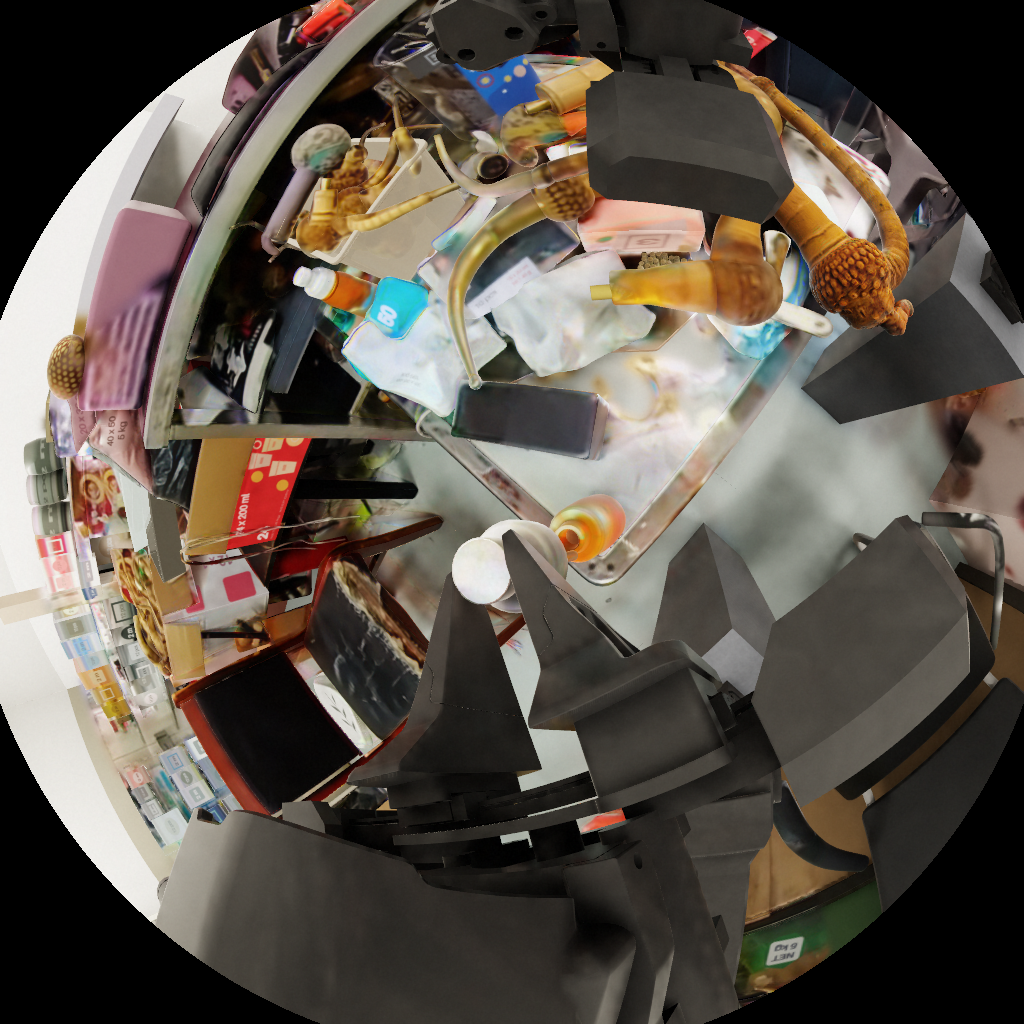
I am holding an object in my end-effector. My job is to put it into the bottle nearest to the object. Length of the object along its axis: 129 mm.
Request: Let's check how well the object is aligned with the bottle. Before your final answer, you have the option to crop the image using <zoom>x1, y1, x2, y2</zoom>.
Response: <zoom>540, 510, 640, 610</zoom>
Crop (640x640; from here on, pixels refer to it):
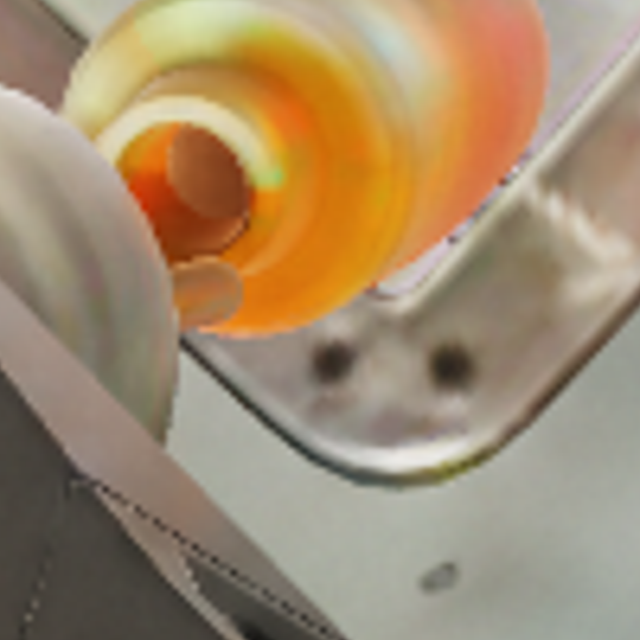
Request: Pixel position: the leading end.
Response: (213, 291)
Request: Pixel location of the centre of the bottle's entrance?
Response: (179, 191)
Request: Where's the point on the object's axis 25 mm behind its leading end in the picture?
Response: (146, 301)
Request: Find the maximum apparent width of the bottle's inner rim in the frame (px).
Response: 142
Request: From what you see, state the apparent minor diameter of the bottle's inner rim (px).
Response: 131
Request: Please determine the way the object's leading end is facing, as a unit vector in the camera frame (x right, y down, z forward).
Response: [0.40, 0.07, 0.91]
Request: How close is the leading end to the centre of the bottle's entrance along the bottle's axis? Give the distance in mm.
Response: 4.3 mm
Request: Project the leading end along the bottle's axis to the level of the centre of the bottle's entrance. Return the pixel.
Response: (225, 281)
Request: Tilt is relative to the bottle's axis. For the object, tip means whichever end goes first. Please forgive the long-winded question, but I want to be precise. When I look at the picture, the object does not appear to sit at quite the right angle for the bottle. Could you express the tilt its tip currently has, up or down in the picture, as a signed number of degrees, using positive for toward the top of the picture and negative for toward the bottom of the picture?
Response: -11°
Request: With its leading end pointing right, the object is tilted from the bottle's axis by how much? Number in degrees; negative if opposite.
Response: -2
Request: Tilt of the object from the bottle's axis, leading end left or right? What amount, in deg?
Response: 2° left
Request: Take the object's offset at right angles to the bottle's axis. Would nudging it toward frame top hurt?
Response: No
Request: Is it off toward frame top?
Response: No
